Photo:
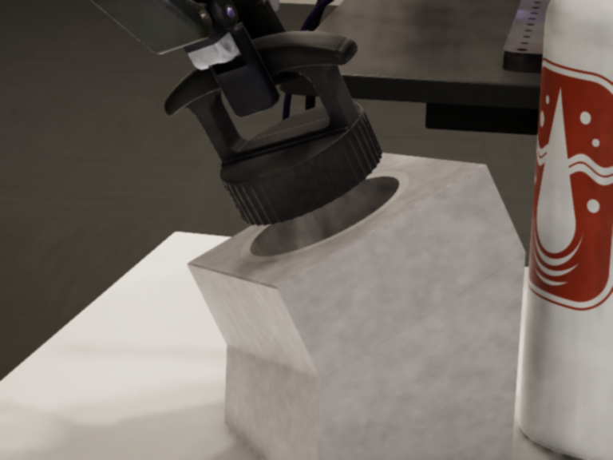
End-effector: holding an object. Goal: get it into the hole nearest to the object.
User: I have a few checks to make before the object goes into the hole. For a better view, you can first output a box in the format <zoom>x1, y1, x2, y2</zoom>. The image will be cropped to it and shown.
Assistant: <zoom>180, 90, 440, 350</zoom>
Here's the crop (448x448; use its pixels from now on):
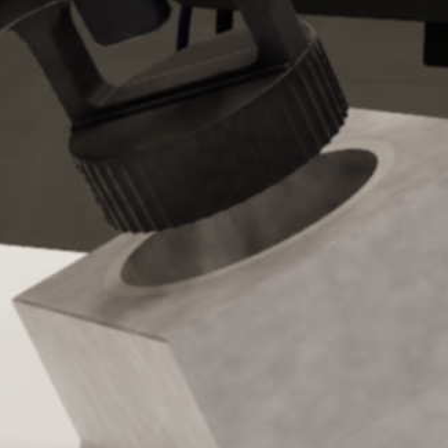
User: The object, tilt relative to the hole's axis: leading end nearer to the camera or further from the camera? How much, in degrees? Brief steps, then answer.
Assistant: If it were straight, the object would be seen about 76° from end-on
It's seen about 72° from end-on
Its tail end leans 76 - 72 = 4° nearer to the camera, so its leading end points further from the camera
=> 4° further
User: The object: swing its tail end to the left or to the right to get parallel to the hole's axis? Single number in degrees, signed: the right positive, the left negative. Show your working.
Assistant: Leading end at [227, 162]
30 mm back along its center line: [176, 61]
If it were straight, that would be at [177, 57]
The difference has a component of 2.6 px to the left
At about 3.99 px/mm, that's 2.6 / 3.99 = 0.7 mm
Its tail end leans asin(0.7 / 30) = 1° that way, so its leading end points to the right
=> +1
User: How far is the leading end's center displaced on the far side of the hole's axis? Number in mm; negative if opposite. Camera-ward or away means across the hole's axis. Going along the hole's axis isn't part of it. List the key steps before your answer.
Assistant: Leading end at [227, 162], hole at [248, 216]
Gap along the axis ≈ 15.3 mm
Pushed straight in, it lands at [252, 215]
Its miss has a component of 0.6 px nearer to the camera
Scale that way ≈ 1.0 px/mm
Offset = 0.6 / 1.0 = 0.6 mm
=> -0.6
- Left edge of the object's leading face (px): [107, 222]
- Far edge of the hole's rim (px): [233, 185]
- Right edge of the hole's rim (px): [376, 155]
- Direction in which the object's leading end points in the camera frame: [0.43, 0.84, 0.33]
